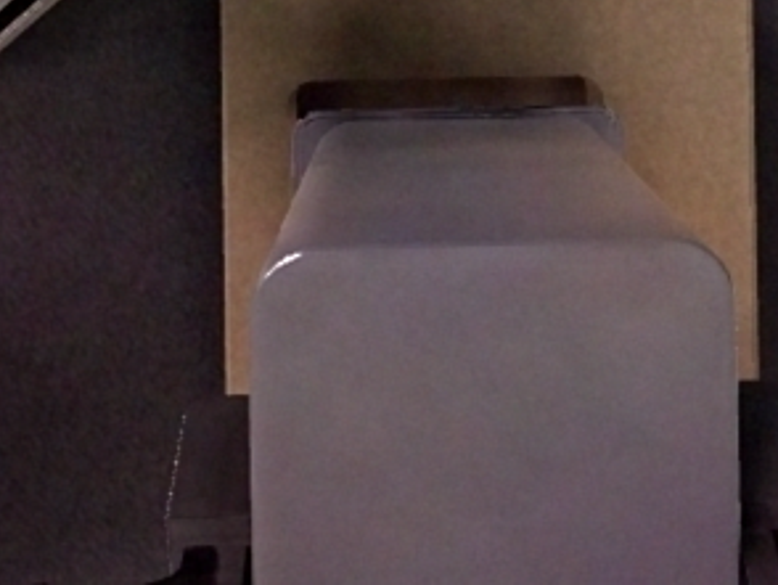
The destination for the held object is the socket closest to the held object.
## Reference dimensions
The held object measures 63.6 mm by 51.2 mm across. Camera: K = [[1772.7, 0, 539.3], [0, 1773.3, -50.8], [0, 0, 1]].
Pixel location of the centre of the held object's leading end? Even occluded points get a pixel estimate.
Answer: (461, 312)

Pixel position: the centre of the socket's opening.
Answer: (449, 274)

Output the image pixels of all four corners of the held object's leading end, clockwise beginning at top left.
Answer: (292, 110), (622, 103), (628, 512), (297, 524)

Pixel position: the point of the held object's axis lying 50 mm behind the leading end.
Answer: (472, 388)

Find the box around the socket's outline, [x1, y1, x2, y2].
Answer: [286, 74, 610, 476]

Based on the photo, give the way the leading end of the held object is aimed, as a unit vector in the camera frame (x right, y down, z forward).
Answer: [-0.07, 0.01, 1.00]

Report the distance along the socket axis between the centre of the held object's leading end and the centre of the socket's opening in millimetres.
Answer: Hard to tell from nearly end-on: probably 7 to 38 mm. A look from the side would settle it.

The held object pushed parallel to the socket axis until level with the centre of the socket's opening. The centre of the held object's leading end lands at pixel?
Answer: (456, 287)

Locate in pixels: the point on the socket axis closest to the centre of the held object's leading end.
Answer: (453, 297)

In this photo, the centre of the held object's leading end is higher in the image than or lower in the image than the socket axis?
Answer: Lower

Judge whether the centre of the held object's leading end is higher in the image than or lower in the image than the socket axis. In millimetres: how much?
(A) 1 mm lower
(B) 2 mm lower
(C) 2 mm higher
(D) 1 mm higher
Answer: B

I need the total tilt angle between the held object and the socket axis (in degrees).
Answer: 0°
